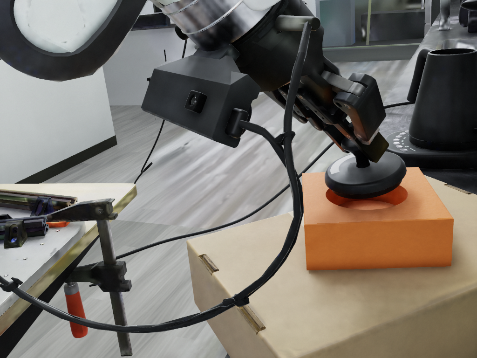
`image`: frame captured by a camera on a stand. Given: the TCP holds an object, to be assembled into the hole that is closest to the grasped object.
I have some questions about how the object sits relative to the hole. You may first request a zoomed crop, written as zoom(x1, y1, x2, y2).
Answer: zoom(290, 110, 470, 290)
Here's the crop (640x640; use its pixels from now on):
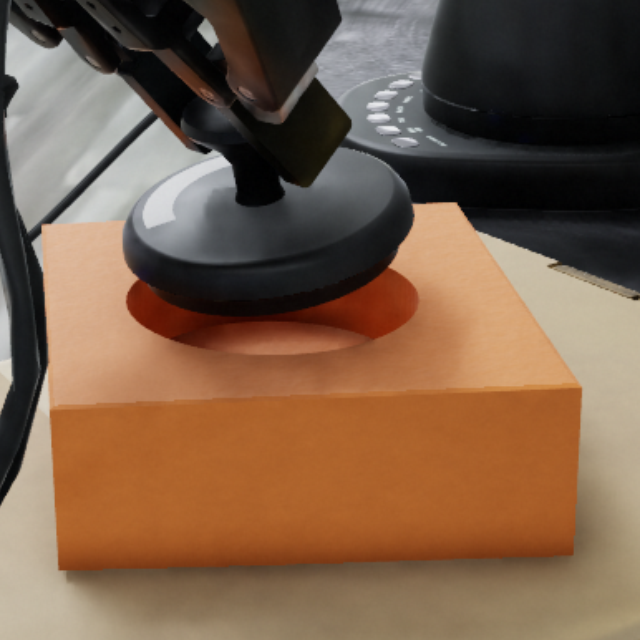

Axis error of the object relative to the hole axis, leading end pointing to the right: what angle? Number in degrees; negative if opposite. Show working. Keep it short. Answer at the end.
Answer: Leading end at (269, 252)
30 mm back along its center line: (252, 152)
If it were straight, that would be at (268, 146)
The difference has a component of 15.1 px to the left
At about 3.92 px/mm, that's 15.1 / 3.92 = 3.9 mm
Its rear end leans asin(3.9 / 30) = 7° that way, so its leading end points to the right
Answer: 7

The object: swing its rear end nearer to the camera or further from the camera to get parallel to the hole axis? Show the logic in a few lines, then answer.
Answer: Leading end at (269, 252)
30 mm back along its center line: (252, 152)
If it were straight, that would be at (268, 146)
The difference has a component of 4.2 px nearer to the camera
At about 1.17 px/mm, that's 4.2 / 1.17 = 3.6 mm
Its rear end leans asin(3.6 / 30) = 7° that way, so its leading end points further from the camera
Answer: Further

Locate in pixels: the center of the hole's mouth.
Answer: (269, 296)

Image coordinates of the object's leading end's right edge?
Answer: (399, 237)

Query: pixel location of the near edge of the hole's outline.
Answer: (270, 354)

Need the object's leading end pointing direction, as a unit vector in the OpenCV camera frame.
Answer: [0.24, 0.88, 0.41]

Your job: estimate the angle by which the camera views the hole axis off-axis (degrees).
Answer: 68

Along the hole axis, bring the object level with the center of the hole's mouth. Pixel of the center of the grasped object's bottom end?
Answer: (269, 295)
